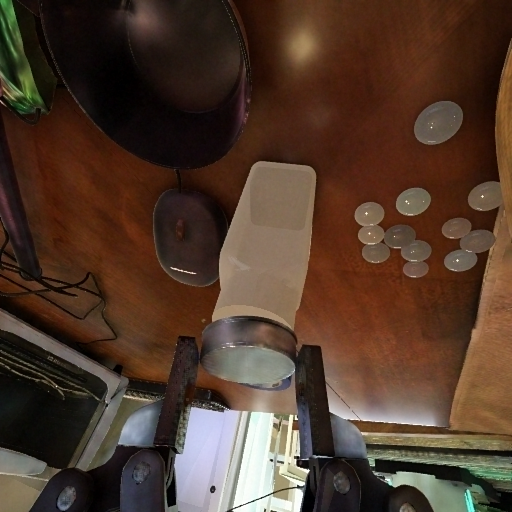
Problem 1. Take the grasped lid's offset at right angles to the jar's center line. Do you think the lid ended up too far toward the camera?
No
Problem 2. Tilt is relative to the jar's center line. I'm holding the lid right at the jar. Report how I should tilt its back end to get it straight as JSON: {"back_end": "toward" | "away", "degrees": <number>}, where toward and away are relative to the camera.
{"back_end": "away", "degrees": 2}
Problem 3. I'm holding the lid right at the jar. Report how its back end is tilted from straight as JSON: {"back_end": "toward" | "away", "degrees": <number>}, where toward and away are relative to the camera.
{"back_end": "toward", "degrees": 2}
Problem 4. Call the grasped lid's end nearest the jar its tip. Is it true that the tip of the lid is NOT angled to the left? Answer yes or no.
no
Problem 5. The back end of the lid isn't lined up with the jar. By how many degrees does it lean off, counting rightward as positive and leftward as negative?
+8°
